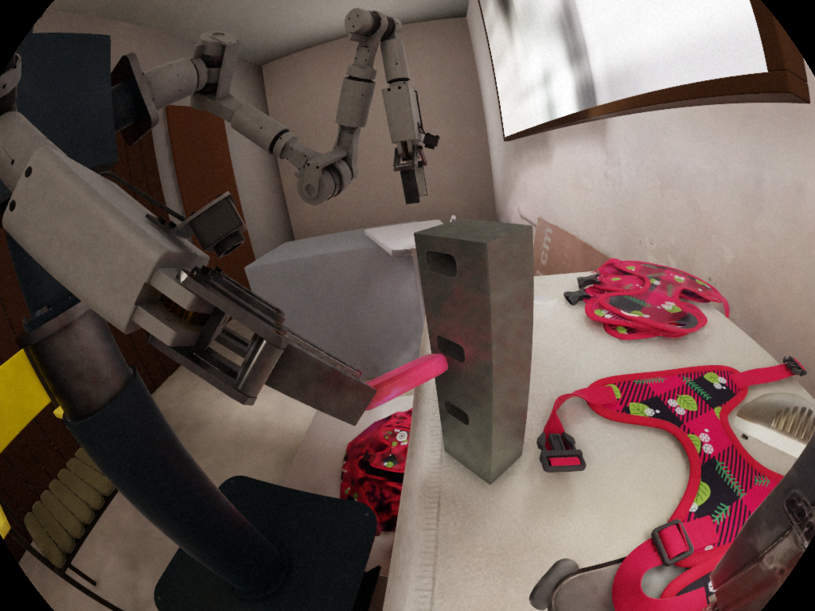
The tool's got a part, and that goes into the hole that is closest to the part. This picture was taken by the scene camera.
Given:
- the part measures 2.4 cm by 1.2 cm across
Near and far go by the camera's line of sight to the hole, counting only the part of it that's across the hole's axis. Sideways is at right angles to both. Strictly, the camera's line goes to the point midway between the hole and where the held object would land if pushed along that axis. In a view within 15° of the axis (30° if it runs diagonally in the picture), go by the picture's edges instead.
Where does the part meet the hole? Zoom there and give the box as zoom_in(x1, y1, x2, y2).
zoom_in(360, 300, 490, 430)
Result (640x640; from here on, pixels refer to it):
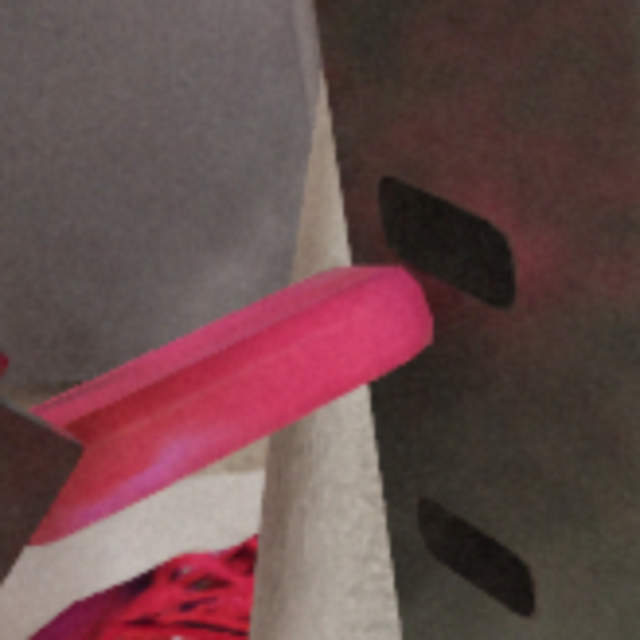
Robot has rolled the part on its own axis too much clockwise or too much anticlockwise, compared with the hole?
anticlockwise
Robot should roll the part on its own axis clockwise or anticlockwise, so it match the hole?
clockwise
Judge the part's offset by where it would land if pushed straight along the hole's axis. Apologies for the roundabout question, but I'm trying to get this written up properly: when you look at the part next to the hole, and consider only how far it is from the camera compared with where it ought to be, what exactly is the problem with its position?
It's too far from the camera
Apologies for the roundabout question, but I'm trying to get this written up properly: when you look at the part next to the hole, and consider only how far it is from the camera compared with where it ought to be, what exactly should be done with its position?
Move it closer to the camera
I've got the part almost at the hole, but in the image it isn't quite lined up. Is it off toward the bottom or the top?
bottom
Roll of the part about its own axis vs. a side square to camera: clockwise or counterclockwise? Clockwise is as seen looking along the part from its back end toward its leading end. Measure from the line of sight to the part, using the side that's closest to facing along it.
clockwise
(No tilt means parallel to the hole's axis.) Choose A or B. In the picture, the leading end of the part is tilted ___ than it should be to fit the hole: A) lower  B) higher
A
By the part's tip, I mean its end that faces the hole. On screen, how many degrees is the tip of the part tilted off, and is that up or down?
4°, down
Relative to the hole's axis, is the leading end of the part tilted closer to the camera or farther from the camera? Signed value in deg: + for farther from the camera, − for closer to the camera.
-3
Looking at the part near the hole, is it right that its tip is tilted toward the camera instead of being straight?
Yes
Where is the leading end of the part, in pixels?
[396, 297]
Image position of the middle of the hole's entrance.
[444, 241]
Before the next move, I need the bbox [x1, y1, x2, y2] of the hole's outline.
[378, 177, 514, 308]
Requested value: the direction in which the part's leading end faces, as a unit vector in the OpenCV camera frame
[0.84, -0.33, 0.43]
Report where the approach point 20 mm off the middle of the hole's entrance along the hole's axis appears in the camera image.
[326, 312]
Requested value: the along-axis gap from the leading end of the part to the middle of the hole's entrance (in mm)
4.9
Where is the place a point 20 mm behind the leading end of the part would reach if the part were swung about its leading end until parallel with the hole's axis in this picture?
[279, 368]
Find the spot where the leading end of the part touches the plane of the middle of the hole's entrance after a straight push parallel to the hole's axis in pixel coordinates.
[422, 280]
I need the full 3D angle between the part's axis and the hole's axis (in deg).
5
